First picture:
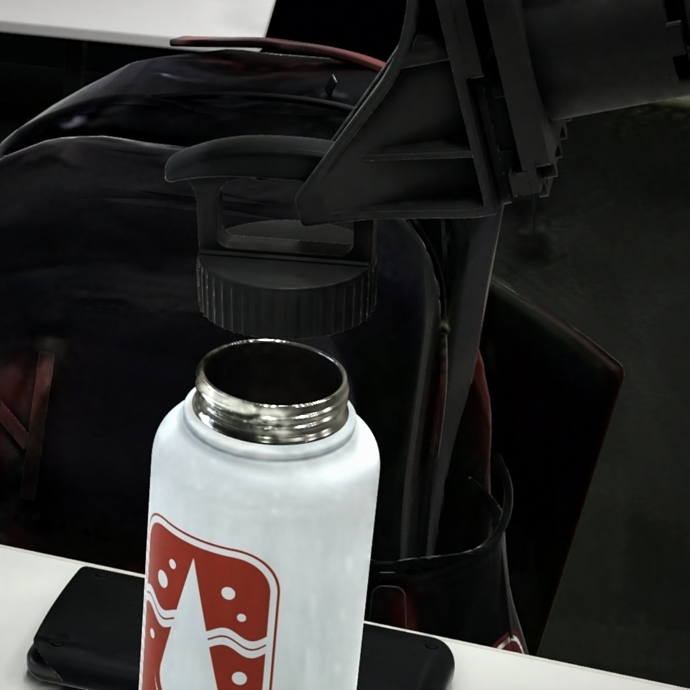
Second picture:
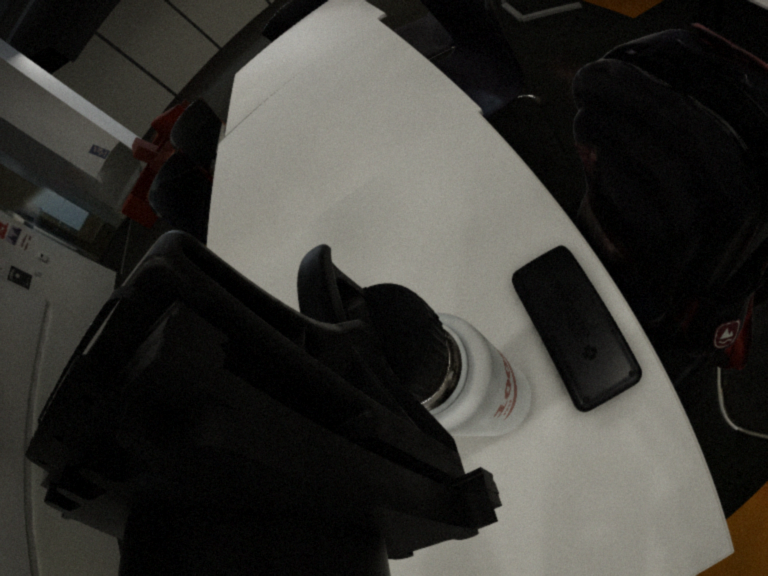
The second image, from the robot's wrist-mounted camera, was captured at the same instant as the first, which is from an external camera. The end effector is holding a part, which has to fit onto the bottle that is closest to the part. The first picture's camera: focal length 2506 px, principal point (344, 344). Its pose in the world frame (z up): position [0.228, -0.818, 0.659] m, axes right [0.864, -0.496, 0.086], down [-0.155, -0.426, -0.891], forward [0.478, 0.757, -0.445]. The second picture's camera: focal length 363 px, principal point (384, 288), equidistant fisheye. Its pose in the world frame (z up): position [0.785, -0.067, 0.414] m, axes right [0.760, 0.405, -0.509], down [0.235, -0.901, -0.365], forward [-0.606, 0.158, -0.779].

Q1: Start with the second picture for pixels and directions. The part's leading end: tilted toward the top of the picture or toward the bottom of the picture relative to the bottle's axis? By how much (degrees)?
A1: Down, 4 deg
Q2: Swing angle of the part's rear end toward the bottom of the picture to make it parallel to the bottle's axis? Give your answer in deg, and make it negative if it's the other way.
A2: 4
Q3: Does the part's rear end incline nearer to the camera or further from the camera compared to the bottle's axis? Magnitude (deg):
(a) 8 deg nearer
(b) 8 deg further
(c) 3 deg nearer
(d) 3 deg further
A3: d
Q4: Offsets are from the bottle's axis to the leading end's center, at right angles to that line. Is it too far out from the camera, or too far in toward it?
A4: Too far in toward the camera, 4.0 mm.
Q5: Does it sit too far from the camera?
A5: No.
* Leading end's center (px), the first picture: (287, 303)
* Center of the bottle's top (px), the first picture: (273, 371)
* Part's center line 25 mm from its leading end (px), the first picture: (287, 243)
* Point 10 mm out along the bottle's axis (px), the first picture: (275, 348)
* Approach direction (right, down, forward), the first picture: [-0.09, 0.89, 0.45]
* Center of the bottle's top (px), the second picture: (407, 362)
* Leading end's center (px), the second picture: (391, 353)
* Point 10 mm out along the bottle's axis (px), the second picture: (400, 359)
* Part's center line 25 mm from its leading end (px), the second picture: (366, 339)
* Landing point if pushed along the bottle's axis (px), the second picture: (413, 363)
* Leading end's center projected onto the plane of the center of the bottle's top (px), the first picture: (281, 369)
